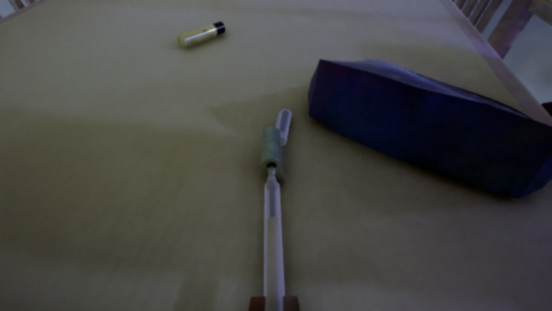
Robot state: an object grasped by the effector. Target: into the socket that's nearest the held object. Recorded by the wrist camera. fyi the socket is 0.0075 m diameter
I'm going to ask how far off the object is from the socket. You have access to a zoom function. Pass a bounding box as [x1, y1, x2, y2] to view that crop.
[220, 130, 320, 230]
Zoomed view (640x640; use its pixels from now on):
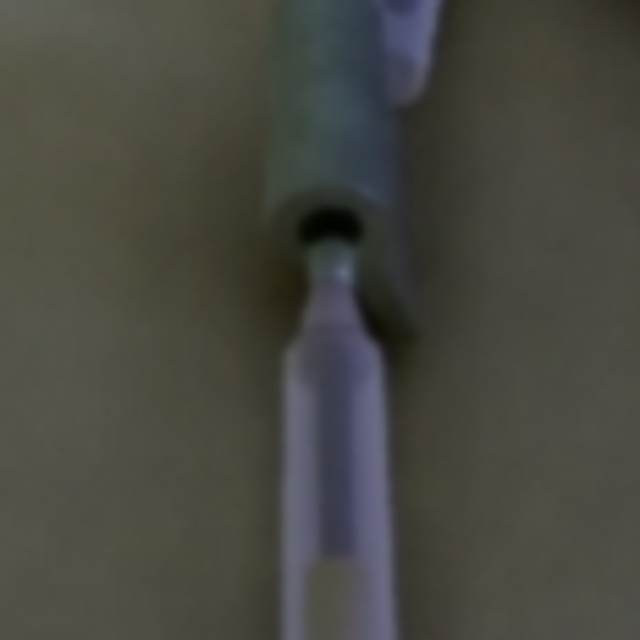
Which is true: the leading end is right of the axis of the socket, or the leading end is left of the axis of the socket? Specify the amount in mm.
0 mm
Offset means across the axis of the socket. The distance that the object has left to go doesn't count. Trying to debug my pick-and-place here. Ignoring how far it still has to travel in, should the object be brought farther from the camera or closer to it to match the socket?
Closer
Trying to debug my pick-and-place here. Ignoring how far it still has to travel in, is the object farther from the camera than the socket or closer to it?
Farther
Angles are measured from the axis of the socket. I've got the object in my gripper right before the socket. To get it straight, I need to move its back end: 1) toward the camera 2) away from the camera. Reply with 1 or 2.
2
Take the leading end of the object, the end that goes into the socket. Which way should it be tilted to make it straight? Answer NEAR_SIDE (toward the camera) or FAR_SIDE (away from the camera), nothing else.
NEAR_SIDE
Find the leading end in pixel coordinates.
(331, 255)
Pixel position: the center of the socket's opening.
(330, 230)
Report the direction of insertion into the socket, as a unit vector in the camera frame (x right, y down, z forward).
[-0.02, -0.70, 0.71]
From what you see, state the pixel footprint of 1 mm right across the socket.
8.9
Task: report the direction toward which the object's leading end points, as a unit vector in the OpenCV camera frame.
[-0.03, -0.66, 0.75]
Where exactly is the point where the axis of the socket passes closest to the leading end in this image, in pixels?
(330, 244)
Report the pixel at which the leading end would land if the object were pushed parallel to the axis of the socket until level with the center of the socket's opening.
(330, 241)
